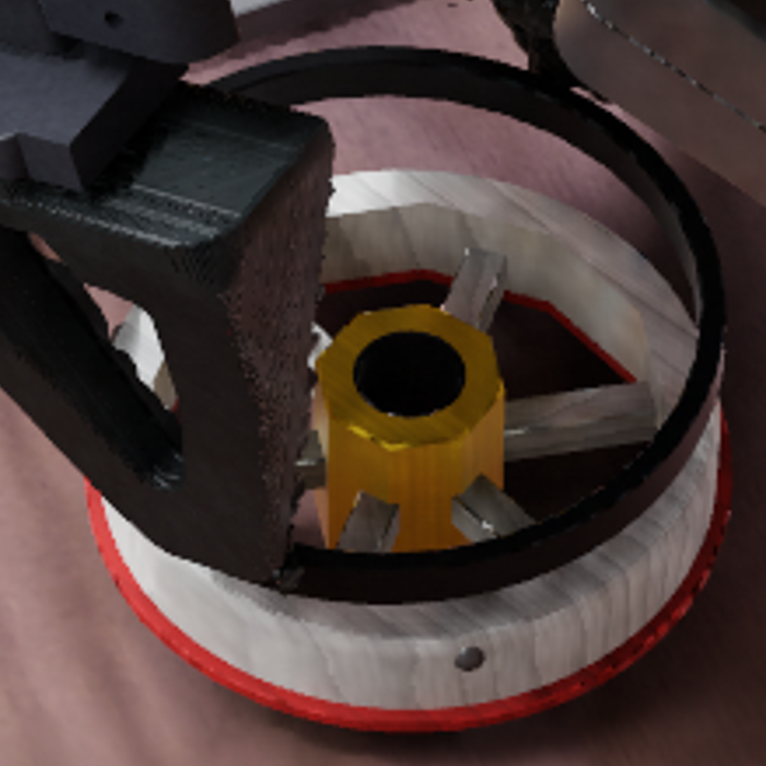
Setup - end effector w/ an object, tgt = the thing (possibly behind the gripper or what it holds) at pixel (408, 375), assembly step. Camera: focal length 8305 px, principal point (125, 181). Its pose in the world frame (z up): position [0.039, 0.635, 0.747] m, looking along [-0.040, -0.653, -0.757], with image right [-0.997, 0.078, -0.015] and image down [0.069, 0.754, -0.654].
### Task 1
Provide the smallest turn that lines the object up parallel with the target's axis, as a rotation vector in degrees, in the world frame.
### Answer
[0, 0, 0]

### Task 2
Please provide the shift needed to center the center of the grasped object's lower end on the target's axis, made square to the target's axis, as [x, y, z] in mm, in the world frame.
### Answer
[-2.2, 4.2, 0.0]

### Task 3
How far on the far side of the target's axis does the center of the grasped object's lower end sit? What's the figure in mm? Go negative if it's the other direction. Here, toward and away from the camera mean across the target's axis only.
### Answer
3.9

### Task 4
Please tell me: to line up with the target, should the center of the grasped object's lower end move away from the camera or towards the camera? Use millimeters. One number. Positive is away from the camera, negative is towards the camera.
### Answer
-3.9

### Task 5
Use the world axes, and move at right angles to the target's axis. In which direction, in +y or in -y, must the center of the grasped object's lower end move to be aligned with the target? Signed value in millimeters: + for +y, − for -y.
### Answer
4.2
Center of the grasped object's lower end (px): (383, 336)
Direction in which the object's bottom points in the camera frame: [0.02, 0.65, 0.76]
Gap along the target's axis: 1.6 mm
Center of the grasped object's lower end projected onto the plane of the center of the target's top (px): (383, 346)
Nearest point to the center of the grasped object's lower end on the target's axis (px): (408, 365)
